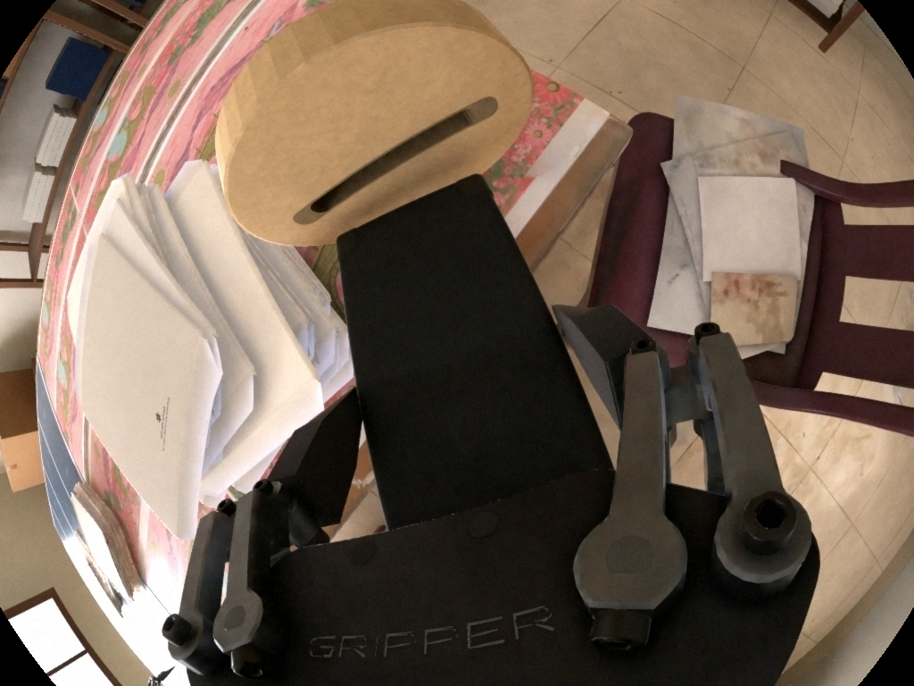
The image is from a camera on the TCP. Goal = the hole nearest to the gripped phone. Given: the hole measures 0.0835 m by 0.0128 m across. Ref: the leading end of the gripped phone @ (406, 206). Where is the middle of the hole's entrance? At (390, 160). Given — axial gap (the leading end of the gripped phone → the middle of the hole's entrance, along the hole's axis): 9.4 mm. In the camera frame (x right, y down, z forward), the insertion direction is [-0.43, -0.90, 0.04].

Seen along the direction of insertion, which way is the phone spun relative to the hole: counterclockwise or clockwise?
It's spun clockwise.

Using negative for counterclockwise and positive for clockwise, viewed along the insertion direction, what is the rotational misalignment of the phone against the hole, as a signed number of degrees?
+6°

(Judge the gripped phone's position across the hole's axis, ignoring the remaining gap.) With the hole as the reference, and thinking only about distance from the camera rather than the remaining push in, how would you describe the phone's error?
Further from the camera than the target

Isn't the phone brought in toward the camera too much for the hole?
No

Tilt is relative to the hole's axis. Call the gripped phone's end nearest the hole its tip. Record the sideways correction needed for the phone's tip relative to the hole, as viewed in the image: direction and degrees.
Left, 6°

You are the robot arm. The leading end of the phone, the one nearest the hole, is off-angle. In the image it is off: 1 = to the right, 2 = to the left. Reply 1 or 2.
1

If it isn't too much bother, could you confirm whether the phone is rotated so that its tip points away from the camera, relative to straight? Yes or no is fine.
Yes

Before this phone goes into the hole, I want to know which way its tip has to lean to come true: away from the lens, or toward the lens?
Toward the lens
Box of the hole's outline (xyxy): [306, 105, 479, 214]
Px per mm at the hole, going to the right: 2.3
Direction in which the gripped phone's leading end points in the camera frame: [-0.27, -0.86, 0.43]
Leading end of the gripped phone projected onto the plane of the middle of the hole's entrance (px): (399, 192)
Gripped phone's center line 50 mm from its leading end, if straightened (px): (449, 294)
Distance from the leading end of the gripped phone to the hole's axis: 31.2 mm
